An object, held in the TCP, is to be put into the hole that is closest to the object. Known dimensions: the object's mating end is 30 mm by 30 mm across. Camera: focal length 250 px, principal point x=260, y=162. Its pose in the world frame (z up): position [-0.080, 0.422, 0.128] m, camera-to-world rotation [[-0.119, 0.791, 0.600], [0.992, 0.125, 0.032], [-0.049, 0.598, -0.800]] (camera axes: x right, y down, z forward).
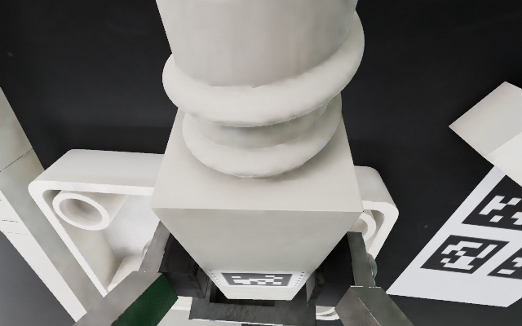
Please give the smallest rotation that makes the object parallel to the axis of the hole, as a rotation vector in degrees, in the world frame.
[0, 3, 0]
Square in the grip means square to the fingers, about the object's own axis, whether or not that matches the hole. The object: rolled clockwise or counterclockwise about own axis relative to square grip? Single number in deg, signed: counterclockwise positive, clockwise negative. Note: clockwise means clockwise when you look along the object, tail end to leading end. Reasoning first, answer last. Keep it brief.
Across its leading end, its midline runs from x=230, y=264 to x=290, y=266
Square in the fingers, that would run from x=230, y=263 to x=290, y=267
So it's rolled about 2° counterclockwise
So: 2
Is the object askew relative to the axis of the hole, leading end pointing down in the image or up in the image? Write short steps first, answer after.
Leading end at x=260, y=265
50 mm back along its center line: x=259, y=230
If it were straight, that would be at x=260, y=238
The difference has a component of 8.8 px up in the image
At about 3.03 px/mm, that's 8.8 / 3.03 = 2.9 mm
Its tail end leans asin(2.9 / 50) = 3° that way, so its leading end points down in the image
So: Down
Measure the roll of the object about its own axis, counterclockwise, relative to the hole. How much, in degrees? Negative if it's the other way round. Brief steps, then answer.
Across its leading end, its midline runs from x=230, y=264 to x=290, y=266
Matched to the hole, that would run from x=230, y=263 to x=290, y=267
So it's rolled about 2° counterclockwise
So: 2
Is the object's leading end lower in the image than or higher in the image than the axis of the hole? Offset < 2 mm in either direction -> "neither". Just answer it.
neither
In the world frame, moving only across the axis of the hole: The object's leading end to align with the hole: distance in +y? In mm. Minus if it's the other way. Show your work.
Move right ≈ -8.3 mm, along [-0.12, 0.99, -0.05]
Move down in the image ≈ 0.3 mm, along [0.36, 0.09, 0.93]
y: -8.3 × 0.99 + 0.3 × 0.09 = -8.2 mm
So: -8.2
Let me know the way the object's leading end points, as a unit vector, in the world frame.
[0.94, 0.10, -0.31]
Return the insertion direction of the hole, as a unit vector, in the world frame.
[0.93, 0.09, -0.37]
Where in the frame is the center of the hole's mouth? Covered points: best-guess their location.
x=244, y=269
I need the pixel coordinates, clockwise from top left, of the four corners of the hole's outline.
x=218, y=236, x=276, y=239, x=274, y=306, x=208, y=302
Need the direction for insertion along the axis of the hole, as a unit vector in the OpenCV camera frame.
[0.00, 0.52, 0.85]
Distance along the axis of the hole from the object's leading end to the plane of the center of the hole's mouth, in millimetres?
Unclear from nearly end-on: probably 0 to 15 mm. A side view would help.
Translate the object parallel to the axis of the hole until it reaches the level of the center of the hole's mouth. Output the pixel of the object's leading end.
x=260, y=268
